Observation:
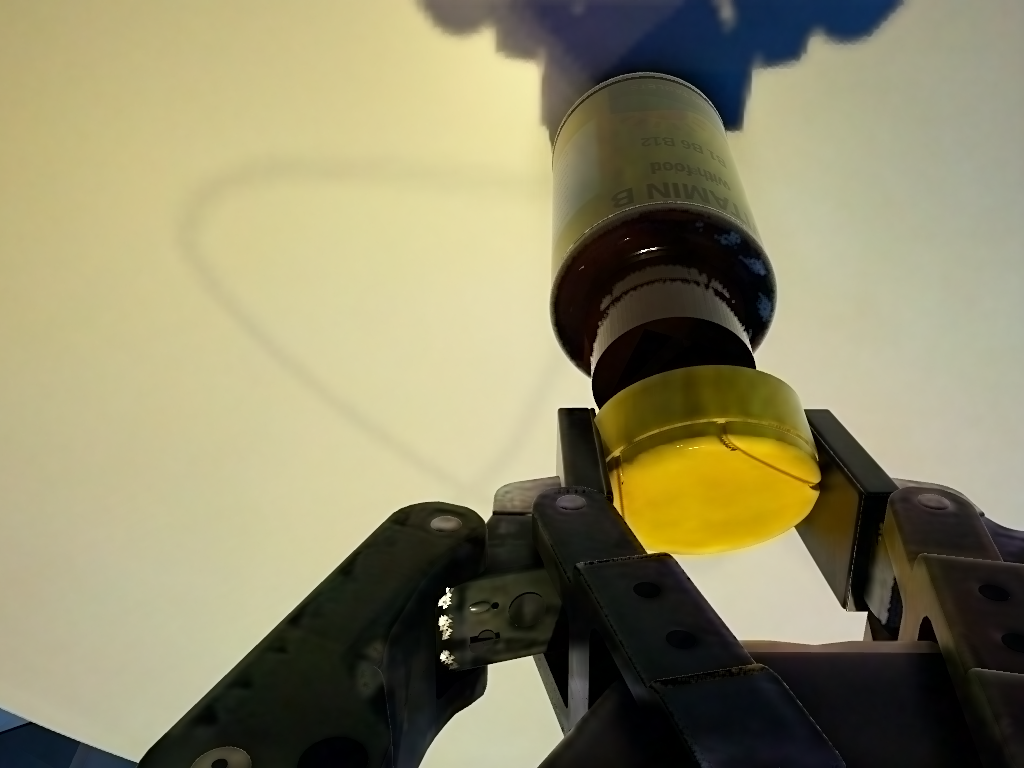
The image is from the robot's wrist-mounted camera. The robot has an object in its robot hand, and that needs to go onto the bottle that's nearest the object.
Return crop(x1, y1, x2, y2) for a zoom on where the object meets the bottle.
crop(510, 240, 890, 620)
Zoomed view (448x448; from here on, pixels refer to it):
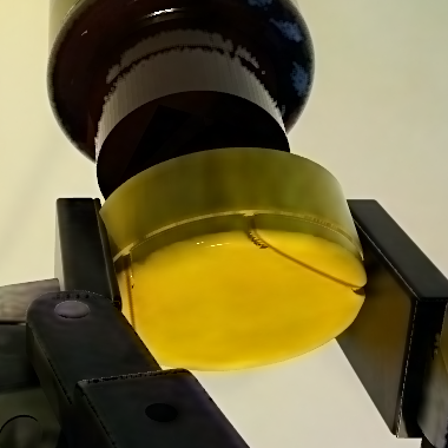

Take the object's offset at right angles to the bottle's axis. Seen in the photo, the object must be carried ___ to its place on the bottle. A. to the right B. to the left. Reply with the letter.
B

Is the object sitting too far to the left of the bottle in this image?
No

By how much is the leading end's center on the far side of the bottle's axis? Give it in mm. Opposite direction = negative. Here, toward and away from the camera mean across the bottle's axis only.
2.1

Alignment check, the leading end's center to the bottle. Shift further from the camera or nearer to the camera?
Nearer

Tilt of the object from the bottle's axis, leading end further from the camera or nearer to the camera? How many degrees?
14° nearer
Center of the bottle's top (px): [192, 168]
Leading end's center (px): [218, 223]
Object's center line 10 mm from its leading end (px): [227, 277]
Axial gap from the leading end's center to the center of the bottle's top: 11.8 mm
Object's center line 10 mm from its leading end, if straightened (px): [226, 267]
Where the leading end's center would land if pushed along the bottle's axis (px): [210, 175]
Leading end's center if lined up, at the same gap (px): [199, 216]
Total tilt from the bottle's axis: 14°
